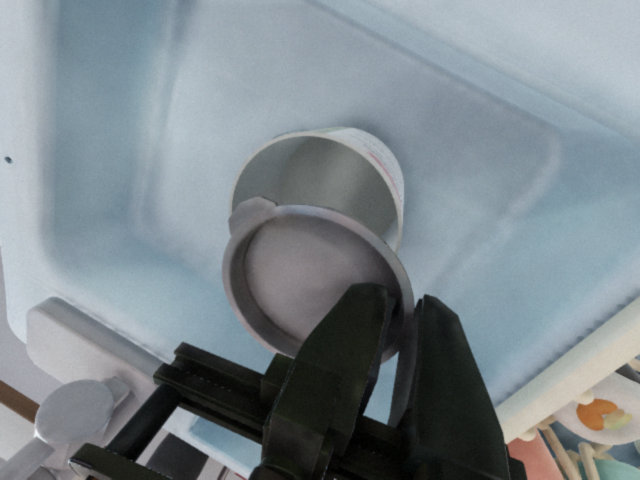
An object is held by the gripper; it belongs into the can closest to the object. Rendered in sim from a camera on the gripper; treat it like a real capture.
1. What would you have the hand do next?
Swing the object's tail end 4° up in the image, pivoting on its leading end. Move the object 4.6 mm left and 19.8 mm up in the image. Then guide it straight in.
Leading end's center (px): (319, 283)
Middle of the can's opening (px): (309, 227)
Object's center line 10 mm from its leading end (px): (310, 299)
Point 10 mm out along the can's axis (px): (300, 237)
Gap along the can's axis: 3.6 mm
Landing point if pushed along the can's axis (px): (322, 278)
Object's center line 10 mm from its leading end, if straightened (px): (311, 298)
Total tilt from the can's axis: 4°
